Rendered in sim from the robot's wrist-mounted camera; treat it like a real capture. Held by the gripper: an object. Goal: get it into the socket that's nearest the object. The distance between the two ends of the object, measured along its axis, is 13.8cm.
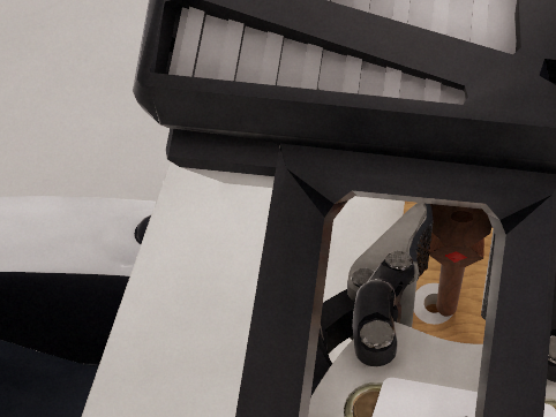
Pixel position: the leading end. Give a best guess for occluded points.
(446, 308)
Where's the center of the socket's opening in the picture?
(434, 303)
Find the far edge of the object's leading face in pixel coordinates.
(447, 299)
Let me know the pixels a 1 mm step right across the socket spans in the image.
1.8
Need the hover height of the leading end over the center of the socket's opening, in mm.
6
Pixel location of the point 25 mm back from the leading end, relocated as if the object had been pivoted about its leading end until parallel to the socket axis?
(449, 286)
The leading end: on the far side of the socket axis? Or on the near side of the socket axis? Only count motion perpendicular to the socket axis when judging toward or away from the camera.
Near side
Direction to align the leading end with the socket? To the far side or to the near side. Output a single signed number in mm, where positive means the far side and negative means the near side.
5
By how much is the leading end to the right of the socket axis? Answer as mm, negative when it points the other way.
7
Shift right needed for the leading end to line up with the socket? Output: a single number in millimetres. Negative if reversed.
-7
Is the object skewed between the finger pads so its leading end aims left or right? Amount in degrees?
1 deg right
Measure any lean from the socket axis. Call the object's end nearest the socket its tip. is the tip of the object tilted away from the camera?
yes
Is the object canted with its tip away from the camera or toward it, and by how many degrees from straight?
Tip away from the camera, 5°
